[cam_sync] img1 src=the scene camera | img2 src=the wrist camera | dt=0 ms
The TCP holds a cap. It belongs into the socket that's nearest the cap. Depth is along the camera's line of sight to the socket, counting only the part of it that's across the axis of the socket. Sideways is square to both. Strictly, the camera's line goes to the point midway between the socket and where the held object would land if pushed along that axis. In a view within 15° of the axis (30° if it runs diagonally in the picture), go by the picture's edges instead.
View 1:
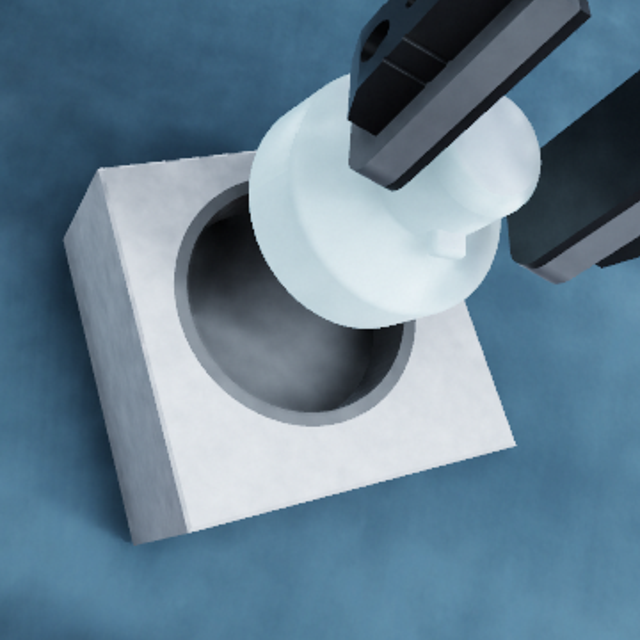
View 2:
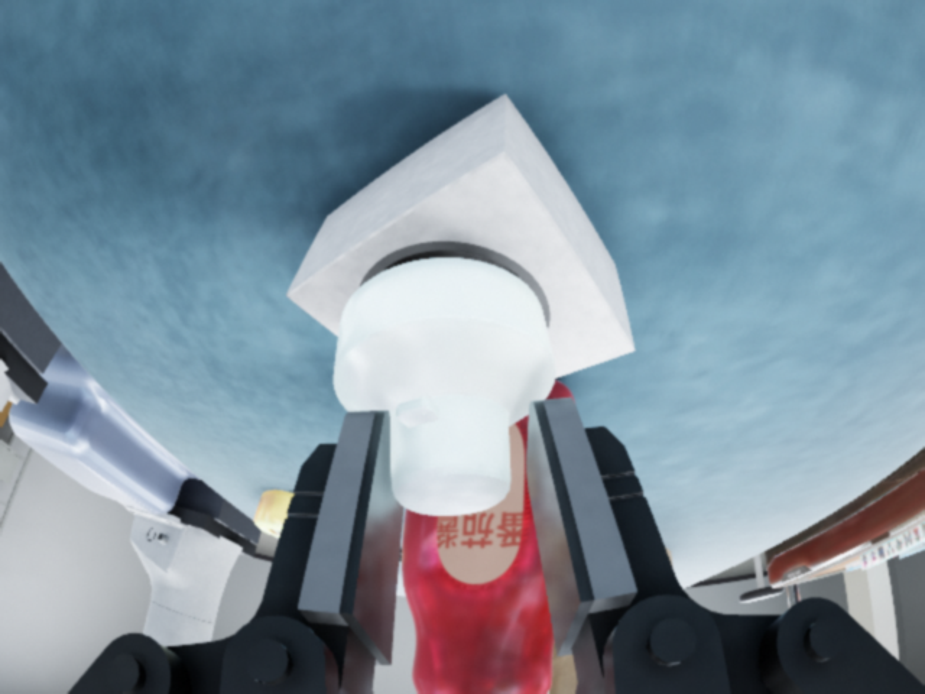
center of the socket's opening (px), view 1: (298, 295)
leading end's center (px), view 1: (351, 212)
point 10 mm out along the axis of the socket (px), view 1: (322, 278)
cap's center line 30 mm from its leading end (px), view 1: (468, 157)
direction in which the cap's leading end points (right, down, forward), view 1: [-0.39, 0.23, 0.89]
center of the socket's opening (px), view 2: (451, 319)
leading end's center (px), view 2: (442, 332)
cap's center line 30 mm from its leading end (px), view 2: (450, 471)
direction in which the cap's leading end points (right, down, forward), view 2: [-0.07, -0.80, 0.59]
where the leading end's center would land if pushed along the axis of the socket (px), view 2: (449, 284)
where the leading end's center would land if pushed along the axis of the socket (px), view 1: (316, 241)
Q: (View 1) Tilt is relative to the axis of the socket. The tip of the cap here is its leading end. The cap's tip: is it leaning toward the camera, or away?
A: toward
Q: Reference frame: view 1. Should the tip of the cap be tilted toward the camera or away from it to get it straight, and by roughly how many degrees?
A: Away from the camera, 2°
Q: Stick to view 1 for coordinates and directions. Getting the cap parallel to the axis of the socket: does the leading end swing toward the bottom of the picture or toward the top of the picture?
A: down
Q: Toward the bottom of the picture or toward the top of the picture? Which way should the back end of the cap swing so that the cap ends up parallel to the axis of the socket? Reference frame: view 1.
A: up
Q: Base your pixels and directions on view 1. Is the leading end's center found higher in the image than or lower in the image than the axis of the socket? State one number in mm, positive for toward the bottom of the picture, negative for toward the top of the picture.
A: -5.9
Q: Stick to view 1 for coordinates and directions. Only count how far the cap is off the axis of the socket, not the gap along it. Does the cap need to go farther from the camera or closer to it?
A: Closer to the camera, by 10.4 mm.
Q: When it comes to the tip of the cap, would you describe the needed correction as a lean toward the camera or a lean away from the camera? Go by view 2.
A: Away
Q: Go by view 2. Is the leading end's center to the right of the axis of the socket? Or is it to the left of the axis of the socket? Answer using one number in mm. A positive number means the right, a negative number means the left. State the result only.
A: -1.8
